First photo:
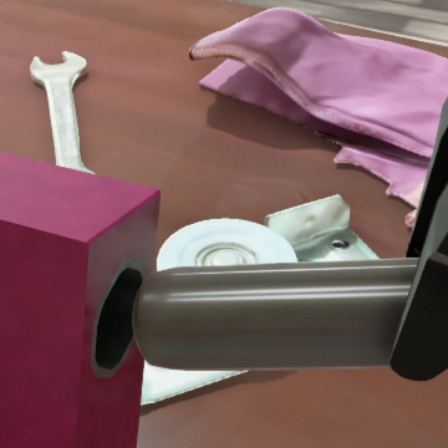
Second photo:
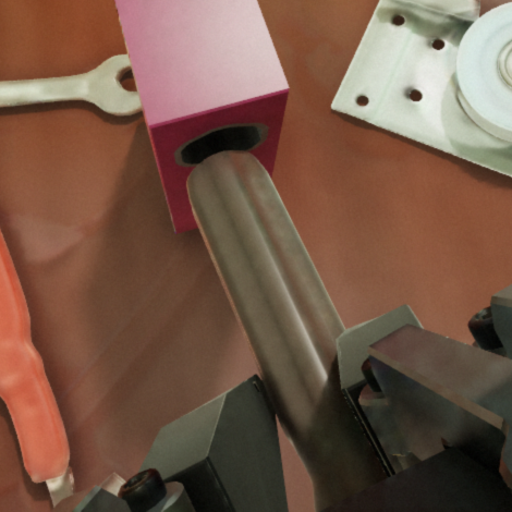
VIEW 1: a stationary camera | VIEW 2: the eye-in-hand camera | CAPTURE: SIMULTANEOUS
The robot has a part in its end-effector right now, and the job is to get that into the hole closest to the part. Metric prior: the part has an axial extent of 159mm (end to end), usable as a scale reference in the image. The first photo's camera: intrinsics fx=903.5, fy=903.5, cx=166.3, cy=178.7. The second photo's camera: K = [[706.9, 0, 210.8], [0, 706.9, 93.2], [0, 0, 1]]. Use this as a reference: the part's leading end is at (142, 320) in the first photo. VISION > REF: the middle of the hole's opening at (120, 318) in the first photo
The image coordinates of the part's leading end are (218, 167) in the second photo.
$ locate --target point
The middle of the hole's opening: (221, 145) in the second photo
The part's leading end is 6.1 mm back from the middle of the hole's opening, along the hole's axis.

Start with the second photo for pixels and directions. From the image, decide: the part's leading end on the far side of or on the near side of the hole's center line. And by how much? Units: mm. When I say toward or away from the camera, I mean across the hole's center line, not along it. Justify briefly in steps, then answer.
The second photo: leading end at (218, 167), hole at (221, 145)
The first photo: leading end at (142, 320), hole at (120, 318)
Let g be the gap along the axis, d the offset away from the second photo's camera, and s the offset to the right in the second photo
s ≈ -2.4 mm
In the second photo it looks 4.7 mm out along the axis: 0.94 g + 0.34 d = 4.7
In the first photo it looks -0.9 mm across the axis (down is positive): 0.8 d - 0.6 s = -0.9
Solving: g = 6.1 mm, d = -2.9 mm
=> near side, 2.9 mm

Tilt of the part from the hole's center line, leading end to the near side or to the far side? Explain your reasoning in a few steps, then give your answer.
If it were straight, the part would be seen about 71° from end-on
It's seen about 56° from end-on
Its tail end leans 71 - 56 = 15° to the near side, so its leading end points to the far side
=> far side

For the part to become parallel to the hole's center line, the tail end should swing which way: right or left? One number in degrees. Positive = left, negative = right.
+6
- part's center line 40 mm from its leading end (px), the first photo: (344, 315)
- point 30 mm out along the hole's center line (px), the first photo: (259, 360)
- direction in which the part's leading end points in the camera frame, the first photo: [-0.93, 0.08, 0.35]
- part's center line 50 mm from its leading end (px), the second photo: (303, 356)
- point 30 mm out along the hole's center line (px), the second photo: (257, 260)
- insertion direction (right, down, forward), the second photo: [-0.27, -0.87, 0.41]
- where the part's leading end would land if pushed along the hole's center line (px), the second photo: (211, 144)
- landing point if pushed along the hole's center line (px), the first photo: (115, 312)

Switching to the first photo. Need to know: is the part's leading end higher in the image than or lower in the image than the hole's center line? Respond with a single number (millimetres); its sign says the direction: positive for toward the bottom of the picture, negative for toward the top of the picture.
-0.9

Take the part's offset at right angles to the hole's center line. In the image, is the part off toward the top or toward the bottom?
Top
